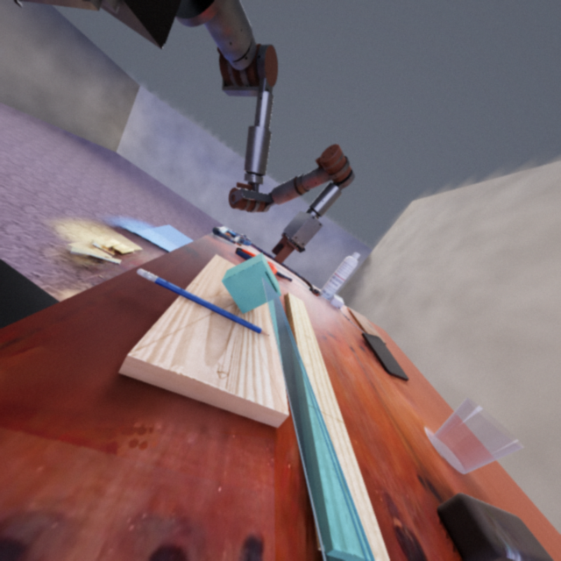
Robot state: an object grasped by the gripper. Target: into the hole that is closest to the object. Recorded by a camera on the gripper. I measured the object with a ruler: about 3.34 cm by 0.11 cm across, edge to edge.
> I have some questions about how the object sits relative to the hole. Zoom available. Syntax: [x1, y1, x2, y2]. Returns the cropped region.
[230, 250, 330, 350]
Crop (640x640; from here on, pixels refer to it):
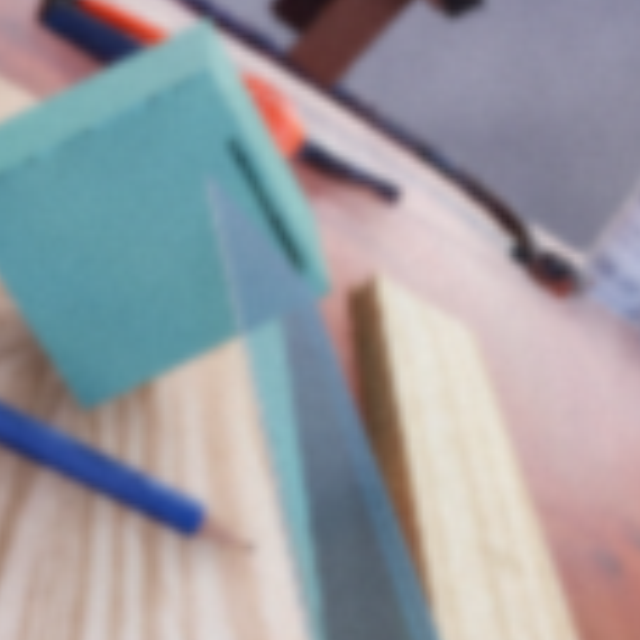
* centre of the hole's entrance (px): [266, 206]
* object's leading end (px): [259, 233]
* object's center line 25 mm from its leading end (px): [274, 284]
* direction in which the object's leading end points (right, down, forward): [-0.16, -0.34, 0.93]
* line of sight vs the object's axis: 23°
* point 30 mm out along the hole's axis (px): [274, 264]
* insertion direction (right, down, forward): [-0.09, -0.36, 0.93]
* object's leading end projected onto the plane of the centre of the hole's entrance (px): [256, 206]
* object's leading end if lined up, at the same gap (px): [270, 233]
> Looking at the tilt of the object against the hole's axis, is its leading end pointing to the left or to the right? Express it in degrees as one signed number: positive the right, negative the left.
-4
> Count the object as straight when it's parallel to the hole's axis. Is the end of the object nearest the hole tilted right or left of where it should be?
left
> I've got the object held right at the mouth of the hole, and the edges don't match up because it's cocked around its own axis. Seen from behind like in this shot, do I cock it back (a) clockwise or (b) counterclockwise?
a
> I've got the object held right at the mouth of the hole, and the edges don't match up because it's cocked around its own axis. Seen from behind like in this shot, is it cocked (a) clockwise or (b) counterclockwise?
b
